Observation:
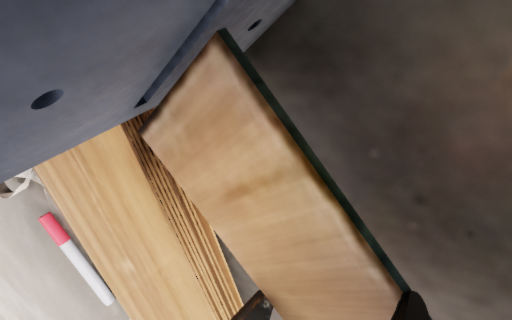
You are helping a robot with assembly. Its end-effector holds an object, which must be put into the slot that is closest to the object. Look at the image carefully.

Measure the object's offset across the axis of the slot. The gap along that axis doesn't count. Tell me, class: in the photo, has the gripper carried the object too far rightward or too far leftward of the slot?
It has carried it too far leftward.

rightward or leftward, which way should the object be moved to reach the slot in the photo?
rightward

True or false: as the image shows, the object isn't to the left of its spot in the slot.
False
